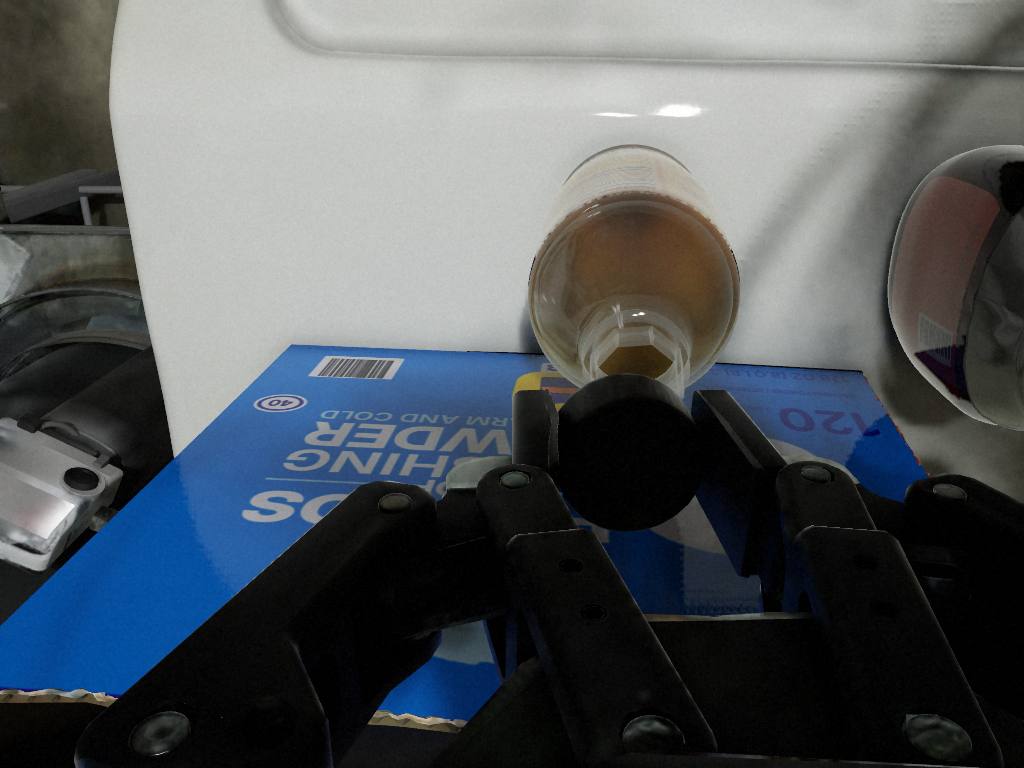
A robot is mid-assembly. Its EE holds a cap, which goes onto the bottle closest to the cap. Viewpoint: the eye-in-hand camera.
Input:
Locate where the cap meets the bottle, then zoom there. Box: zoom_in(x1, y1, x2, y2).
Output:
zoom_in(480, 270, 750, 540)
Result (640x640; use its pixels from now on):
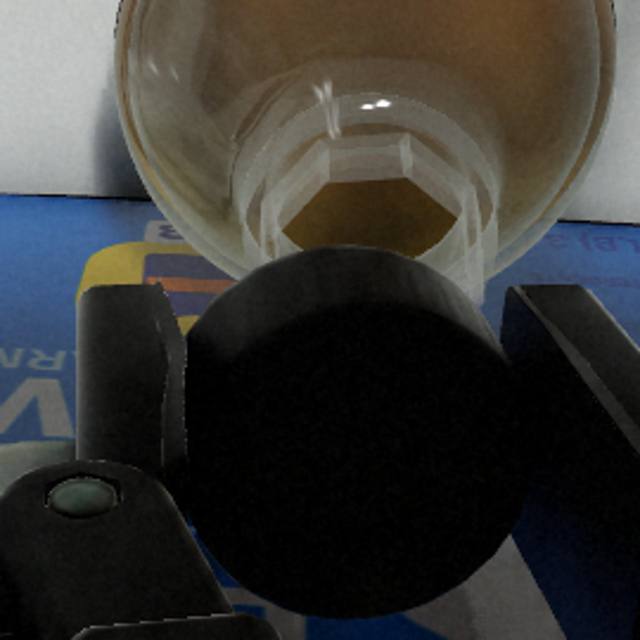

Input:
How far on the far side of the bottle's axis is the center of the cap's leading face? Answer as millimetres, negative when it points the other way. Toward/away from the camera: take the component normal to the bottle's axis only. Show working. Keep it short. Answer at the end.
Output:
Leading end at (334, 404), bottle at (372, 270)
Gap along the axis ≈ 36.7 mm
Pushed straight on, it lands at (334, 239)
Its miss has a component of 31.8 px toward the camera
Scale that way ≈ 8.7 px/mm
Offset = 31.8 / 8.7 = 3.7 mm
Answer: -3.7

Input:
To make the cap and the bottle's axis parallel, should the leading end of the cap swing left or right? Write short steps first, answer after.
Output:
Leading end at (334, 404)
10 mm back along its center line: (355, 455)
If it were straight, that would be at (334, 461)
The difference has a component of 21.4 px right
At about 12.19 px/mm, that's 21.4 / 12.19 = 1.8 mm
Its tail end leans asin(1.8 / 10) = 10° that way, so its leading end points left
Answer: right
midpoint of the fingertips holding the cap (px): (329, 378)
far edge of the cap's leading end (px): (339, 554)
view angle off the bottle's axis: 24 deg
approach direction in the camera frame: [0.12, -0.41, 0.90]
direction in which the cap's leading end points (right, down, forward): [-0.05, -0.36, 0.93]
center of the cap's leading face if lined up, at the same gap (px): (380, 440)
